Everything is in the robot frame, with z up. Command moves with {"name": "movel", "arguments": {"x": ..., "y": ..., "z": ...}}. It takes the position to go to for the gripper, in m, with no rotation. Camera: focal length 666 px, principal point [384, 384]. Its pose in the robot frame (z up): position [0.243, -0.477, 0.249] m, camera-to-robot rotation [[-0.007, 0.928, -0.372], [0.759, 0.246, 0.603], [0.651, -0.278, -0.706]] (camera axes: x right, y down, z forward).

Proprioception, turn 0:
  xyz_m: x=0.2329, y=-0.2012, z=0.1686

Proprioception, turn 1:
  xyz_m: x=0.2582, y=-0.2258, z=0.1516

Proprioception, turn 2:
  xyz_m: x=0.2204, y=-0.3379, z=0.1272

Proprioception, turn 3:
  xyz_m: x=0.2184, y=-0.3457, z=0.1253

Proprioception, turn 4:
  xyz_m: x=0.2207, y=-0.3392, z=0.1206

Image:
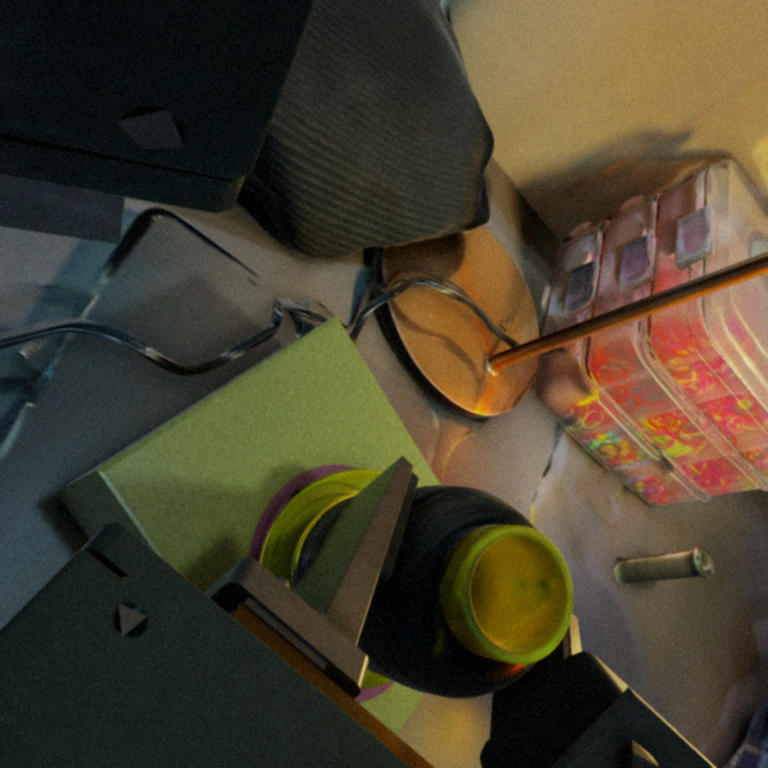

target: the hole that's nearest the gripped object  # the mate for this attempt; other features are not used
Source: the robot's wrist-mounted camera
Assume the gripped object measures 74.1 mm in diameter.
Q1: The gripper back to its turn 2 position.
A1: {"name": "movel", "arguments": {"x": 0.2204, "y": -0.3379, "z": 0.1272}}
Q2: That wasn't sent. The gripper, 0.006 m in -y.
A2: {"name": "movel", "arguments": {"x": 0.2207, "y": -0.3452, "z": 0.1206}}
